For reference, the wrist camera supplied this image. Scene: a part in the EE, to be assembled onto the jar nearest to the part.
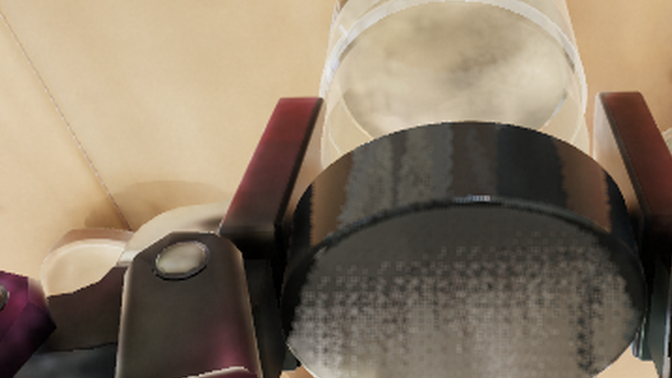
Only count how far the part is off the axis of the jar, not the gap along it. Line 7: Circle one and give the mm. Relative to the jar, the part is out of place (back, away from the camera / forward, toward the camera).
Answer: Back, away from the camera, 1 mm
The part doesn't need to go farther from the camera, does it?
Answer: No, it doesn't.
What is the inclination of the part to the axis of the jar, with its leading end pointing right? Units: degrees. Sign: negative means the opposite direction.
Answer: 0
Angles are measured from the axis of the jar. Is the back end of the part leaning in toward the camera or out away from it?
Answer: away
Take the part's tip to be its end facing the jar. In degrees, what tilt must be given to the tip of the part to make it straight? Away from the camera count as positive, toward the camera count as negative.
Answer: +4°
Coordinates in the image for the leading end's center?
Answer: x=460, y=243
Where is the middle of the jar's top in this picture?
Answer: x=455, y=159
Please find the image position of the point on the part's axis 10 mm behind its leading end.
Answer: x=464, y=308
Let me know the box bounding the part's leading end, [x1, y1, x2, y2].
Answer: [289, 119, 628, 338]
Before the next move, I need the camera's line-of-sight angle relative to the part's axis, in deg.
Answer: 51°
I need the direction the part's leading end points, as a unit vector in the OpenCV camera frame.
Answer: [-0.05, -0.64, 0.77]
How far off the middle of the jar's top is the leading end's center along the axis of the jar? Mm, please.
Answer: 15 mm
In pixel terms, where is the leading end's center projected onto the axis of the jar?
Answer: x=459, y=236
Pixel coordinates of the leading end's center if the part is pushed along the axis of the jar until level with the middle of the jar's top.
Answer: x=456, y=166
